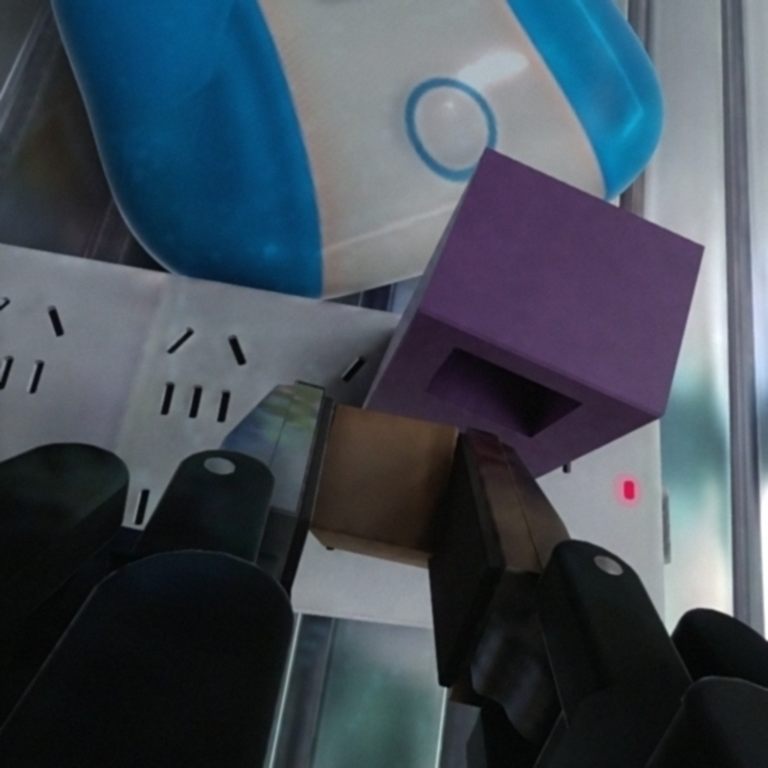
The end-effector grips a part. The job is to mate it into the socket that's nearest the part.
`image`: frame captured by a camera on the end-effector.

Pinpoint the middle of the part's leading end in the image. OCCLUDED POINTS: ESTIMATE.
(398, 433)
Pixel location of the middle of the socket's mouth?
(496, 396)
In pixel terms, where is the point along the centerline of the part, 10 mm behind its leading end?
(385, 491)
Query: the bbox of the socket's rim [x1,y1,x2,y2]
[422, 346, 584, 438]
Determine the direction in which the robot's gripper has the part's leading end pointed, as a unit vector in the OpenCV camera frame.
[0.22, -0.91, 0.36]
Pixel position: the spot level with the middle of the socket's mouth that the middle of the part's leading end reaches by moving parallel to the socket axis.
(418, 383)
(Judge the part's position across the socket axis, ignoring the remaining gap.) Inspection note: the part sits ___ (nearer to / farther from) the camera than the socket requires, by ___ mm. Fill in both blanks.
Farther from, 6 mm
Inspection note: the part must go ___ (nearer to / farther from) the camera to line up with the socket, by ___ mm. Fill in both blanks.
Nearer to, 6 mm
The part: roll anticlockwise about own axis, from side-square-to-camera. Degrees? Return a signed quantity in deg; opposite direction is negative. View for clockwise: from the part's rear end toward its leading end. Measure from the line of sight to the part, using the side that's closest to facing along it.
6
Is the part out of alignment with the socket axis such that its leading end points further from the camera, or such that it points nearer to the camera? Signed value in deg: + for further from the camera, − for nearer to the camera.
-1
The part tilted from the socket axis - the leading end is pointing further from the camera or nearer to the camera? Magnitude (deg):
nearer, 1°
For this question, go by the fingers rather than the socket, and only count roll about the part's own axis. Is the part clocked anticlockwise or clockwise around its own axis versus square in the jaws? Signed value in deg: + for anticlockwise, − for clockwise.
14
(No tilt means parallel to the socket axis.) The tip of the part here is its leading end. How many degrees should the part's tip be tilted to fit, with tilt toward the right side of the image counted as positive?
9°
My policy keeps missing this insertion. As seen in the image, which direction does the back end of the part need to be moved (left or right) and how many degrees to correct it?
Left, 9 degrees
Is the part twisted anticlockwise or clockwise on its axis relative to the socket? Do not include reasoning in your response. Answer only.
anticlockwise
